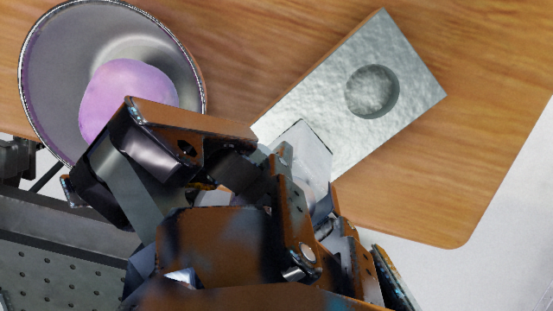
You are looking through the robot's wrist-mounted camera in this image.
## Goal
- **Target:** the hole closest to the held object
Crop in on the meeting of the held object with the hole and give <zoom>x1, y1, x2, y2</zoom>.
<zoom>240, 90, 380, 230</zoom>
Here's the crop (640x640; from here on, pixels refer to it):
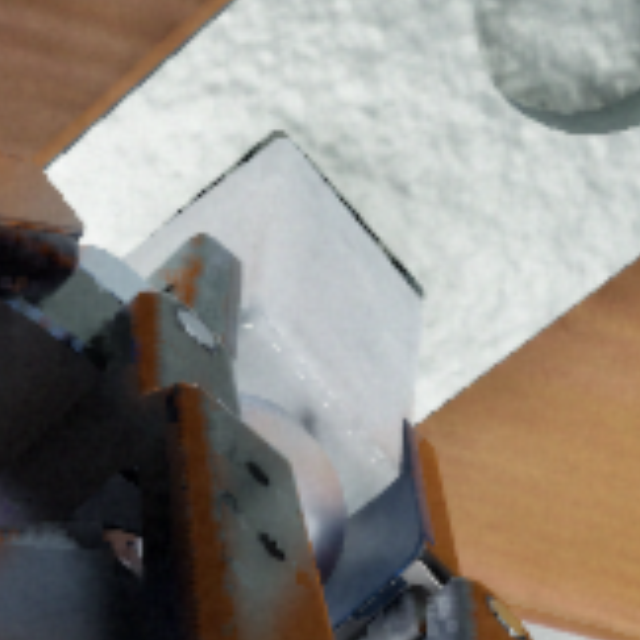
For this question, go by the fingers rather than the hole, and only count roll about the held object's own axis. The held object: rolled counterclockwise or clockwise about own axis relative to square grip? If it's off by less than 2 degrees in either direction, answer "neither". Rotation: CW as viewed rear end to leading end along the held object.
Clockwise
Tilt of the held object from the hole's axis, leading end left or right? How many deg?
4 degrees right
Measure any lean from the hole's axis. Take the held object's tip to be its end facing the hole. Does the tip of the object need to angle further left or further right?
Further left
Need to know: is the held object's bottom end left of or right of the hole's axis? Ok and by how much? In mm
0 mm
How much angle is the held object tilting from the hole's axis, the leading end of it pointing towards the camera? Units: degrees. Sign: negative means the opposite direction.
2
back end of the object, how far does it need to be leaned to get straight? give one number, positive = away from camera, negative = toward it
-2°
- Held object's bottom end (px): (266, 287)
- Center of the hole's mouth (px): (266, 285)
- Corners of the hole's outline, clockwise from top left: (103, 274), (279, 124), (430, 296), (254, 434)
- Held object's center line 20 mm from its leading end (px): (257, 339)
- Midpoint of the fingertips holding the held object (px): (259, 394)
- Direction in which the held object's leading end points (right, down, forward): [0.13, -0.37, 0.92]
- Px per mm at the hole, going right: 6.4
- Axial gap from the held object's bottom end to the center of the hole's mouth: 3 mm
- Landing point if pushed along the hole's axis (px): (266, 280)
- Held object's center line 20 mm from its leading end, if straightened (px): (268, 333)
